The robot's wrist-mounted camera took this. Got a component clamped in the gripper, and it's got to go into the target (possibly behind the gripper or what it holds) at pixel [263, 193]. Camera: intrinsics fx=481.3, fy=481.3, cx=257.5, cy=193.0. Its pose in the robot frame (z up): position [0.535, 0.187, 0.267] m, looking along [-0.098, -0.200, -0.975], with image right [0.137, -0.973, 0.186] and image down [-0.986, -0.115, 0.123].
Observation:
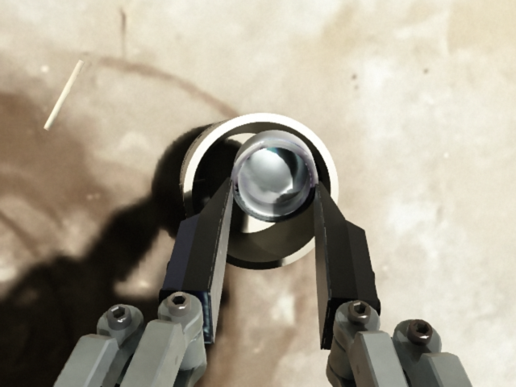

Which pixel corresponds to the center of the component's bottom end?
[273, 169]

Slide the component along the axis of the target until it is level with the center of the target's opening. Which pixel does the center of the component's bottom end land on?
[268, 167]

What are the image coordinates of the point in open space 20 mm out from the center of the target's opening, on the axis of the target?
[274, 200]

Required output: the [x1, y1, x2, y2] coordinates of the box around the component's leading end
[233, 129, 314, 206]

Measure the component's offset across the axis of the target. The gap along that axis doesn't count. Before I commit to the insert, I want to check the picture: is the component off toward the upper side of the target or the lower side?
It's off toward the upper side in the picture.

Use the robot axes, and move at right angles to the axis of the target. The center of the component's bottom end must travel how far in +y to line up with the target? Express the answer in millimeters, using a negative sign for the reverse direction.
1

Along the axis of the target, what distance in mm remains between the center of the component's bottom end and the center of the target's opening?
Unclear when looking along the axis: roughly 0 to 13 mm. A side view would settle it.

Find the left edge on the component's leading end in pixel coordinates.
[233, 166]

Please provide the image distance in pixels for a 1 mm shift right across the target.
2.5

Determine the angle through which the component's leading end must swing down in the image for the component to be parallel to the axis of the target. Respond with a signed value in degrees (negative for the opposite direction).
13

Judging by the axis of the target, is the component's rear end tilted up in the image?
No

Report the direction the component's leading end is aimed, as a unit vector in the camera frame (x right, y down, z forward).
[0.05, -0.35, 0.93]

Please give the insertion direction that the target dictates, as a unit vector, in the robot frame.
[0.00, 0.00, -1.00]

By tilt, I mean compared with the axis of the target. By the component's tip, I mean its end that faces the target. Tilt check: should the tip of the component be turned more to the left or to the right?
left

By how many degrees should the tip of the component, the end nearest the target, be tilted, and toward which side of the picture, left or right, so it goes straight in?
13° to the left

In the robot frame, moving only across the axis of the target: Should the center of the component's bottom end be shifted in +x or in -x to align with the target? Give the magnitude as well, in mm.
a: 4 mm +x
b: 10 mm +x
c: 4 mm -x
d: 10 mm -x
d
